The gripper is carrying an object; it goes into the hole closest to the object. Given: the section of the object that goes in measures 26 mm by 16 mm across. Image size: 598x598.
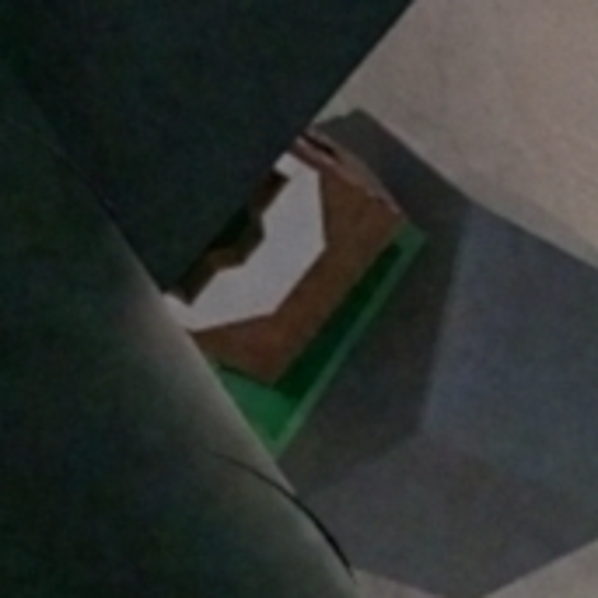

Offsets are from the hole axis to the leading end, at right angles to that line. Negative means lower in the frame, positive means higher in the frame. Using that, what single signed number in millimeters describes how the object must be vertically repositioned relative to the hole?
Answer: -4.7 mm
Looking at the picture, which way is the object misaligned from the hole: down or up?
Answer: Up
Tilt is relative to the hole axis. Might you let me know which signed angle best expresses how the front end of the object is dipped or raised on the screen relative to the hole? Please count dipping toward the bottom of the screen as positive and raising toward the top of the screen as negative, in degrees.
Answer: +6°
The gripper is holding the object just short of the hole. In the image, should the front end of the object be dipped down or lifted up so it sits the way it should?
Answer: up
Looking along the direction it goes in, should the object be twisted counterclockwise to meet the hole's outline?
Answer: Yes.
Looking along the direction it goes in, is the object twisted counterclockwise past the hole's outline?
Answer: No.
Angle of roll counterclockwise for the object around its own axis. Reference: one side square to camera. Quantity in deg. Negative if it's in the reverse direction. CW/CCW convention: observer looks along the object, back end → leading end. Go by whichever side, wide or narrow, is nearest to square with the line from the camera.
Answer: -13
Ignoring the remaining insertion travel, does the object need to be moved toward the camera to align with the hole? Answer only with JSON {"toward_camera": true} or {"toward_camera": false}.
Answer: {"toward_camera": false}
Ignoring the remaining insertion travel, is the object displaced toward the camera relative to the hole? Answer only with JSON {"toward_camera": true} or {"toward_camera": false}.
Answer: {"toward_camera": true}
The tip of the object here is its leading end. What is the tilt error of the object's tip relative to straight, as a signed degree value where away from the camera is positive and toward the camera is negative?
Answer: -8°
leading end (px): (318, 273)
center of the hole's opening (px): (304, 310)
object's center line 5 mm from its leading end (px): (287, 254)
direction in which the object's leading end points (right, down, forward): [0.75, 0.49, 0.44]
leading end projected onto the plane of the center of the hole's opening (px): (341, 284)
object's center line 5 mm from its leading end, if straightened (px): (288, 259)
